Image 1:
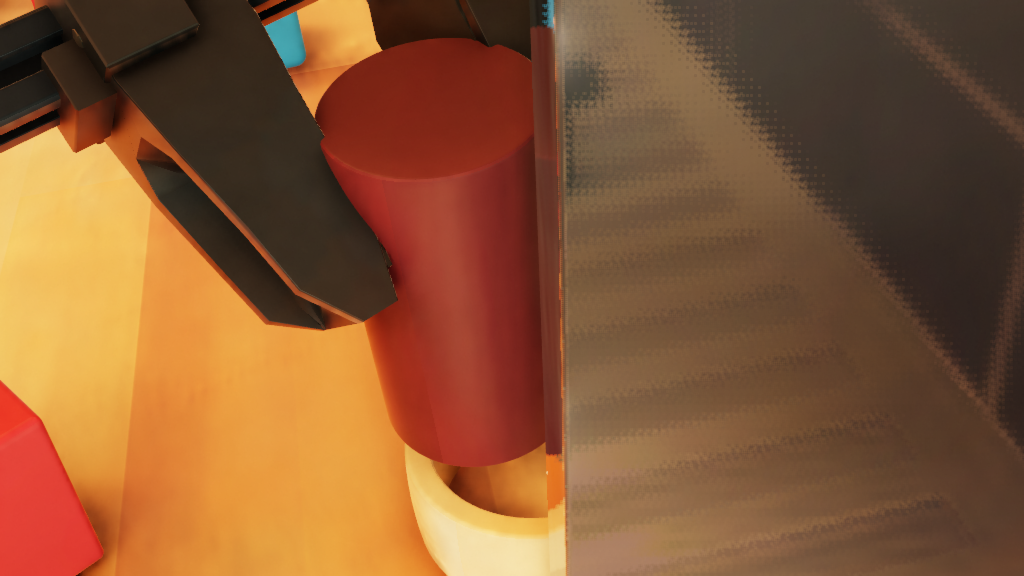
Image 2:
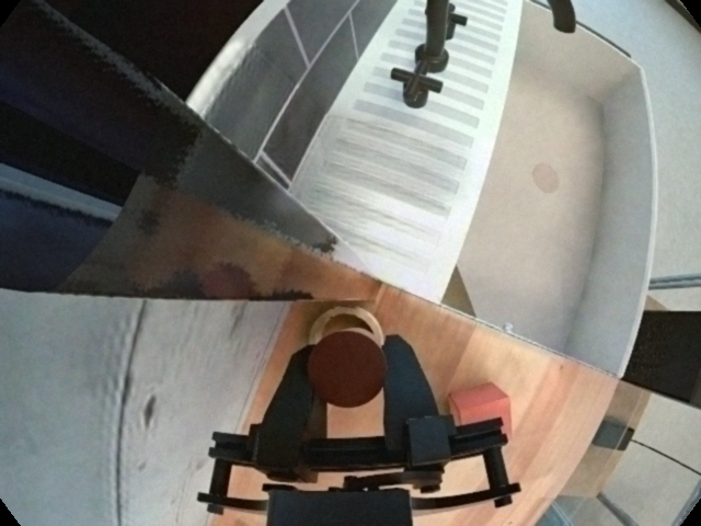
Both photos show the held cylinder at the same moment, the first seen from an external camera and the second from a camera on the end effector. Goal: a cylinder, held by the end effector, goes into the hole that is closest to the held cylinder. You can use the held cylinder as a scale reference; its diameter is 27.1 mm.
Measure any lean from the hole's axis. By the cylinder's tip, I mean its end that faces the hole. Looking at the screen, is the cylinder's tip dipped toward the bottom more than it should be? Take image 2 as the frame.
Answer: Yes
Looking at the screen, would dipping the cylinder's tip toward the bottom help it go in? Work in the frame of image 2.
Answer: No
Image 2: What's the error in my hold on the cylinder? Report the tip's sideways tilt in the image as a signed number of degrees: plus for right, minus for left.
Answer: -3.3°
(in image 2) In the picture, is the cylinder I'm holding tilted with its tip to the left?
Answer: Yes
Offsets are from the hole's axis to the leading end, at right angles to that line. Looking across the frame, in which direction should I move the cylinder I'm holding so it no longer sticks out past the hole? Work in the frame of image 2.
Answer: To the left.
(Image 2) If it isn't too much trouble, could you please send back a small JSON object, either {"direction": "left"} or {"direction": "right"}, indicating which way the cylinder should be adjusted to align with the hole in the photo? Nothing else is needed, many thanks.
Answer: {"direction": "left"}
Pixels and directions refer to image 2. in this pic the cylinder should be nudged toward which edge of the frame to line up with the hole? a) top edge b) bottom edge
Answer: a
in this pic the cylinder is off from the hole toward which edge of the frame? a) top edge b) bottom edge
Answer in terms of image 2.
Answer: b
